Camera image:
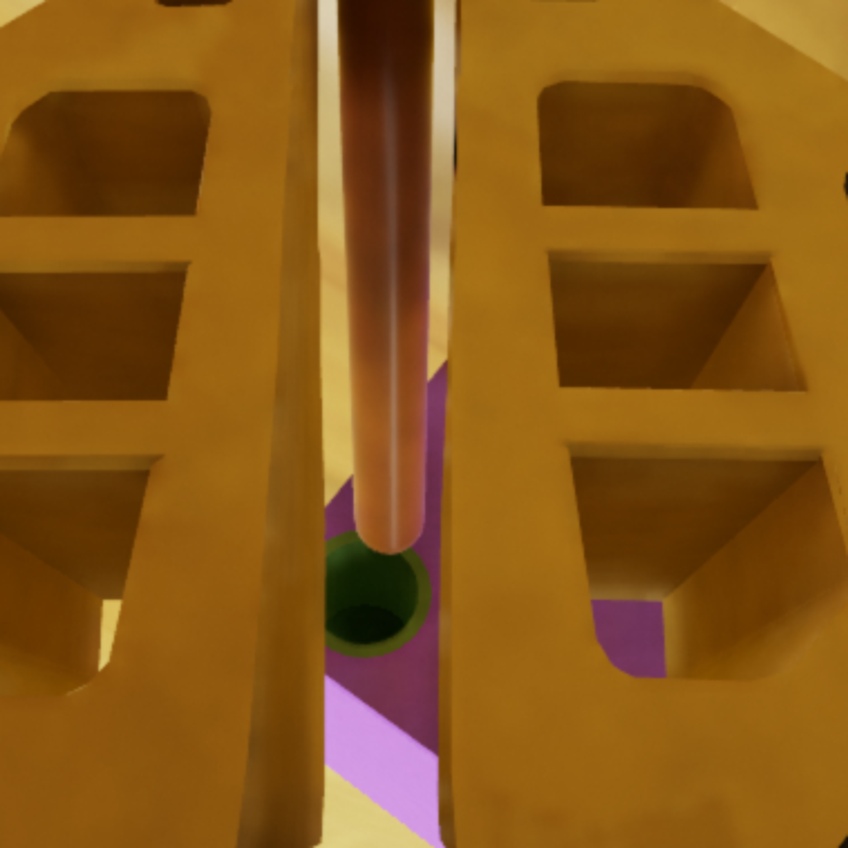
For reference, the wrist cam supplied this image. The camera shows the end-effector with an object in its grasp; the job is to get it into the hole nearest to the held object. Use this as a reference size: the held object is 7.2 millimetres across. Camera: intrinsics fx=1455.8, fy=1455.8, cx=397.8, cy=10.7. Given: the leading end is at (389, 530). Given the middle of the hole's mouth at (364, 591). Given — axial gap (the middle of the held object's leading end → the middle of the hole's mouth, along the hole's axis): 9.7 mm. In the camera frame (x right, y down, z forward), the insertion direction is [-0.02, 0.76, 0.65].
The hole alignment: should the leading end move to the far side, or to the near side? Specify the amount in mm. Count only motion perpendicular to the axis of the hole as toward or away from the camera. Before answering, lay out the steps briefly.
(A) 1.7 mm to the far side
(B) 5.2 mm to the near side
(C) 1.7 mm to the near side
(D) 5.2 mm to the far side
Leading end at (389, 530), hole at (364, 591)
Gap along the axis ≈ 9.7 mm
Pushed straight in, it lands at (388, 576)
Its miss has a component of 14.8 px to the far side
Scale that way ≈ 8.77 px/mm
Offset = 14.8 / 8.77 = 1.7 mm
Answer: C
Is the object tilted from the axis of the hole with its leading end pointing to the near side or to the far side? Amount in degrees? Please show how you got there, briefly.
Leading end at (389, 530)
50 mm back along its center line: (387, 218)
If it were straight, that would be at (397, 211)
The difference has a component of 7.6 px to the near side
At about 9.27 px/mm, that's 7.6 / 9.27 = 0.8 mm
Its rear end leans asin(0.8 / 50) = 1° that way, so its leading end points to the far side
Answer: 1° to the far side
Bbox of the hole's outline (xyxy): [310, 541, 418, 644]
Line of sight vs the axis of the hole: 27°
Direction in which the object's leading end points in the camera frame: [0.00, 0.75, 0.67]
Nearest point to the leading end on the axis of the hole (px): (364, 544)
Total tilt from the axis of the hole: 1°
